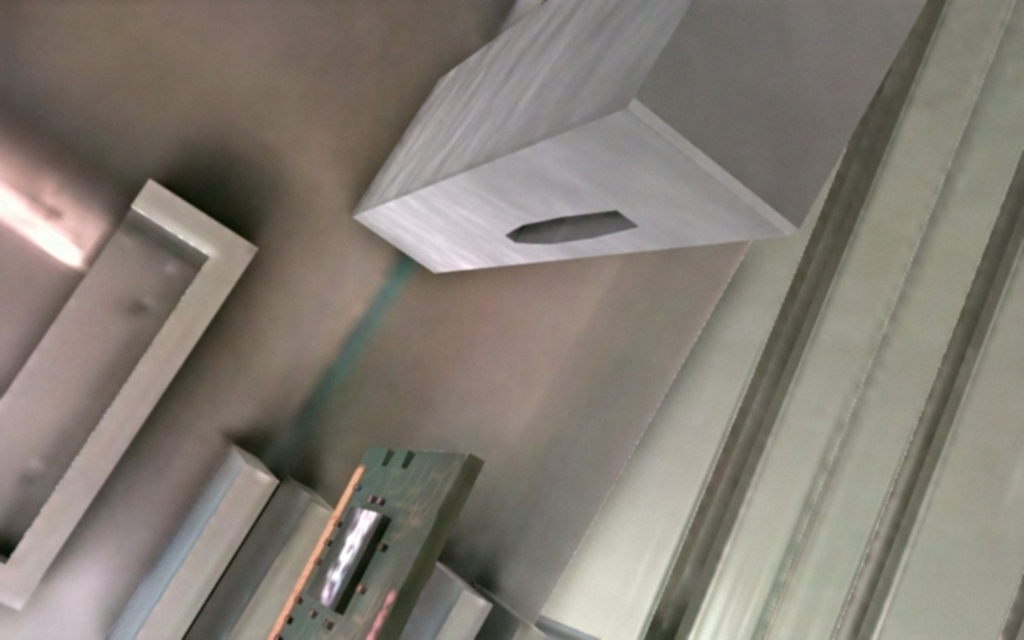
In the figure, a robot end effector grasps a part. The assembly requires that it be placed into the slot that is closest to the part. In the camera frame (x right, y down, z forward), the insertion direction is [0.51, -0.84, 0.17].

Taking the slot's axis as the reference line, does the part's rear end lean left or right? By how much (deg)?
Right, 4°
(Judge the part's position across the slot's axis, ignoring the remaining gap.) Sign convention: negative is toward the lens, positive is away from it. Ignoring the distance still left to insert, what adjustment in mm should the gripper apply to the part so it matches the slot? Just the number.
4.2
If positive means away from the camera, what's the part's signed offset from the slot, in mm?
-4.2 mm
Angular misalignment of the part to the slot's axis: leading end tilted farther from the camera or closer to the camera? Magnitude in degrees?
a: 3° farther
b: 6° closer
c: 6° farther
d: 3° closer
c
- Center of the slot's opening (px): (561, 230)
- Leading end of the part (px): (418, 452)
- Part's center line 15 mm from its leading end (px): (344, 597)
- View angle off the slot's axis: 74°
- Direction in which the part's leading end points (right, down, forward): [0.43, -0.86, 0.28]
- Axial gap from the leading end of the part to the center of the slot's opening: 27.6 mm
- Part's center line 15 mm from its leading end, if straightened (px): (334, 590)
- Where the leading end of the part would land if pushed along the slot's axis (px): (561, 217)
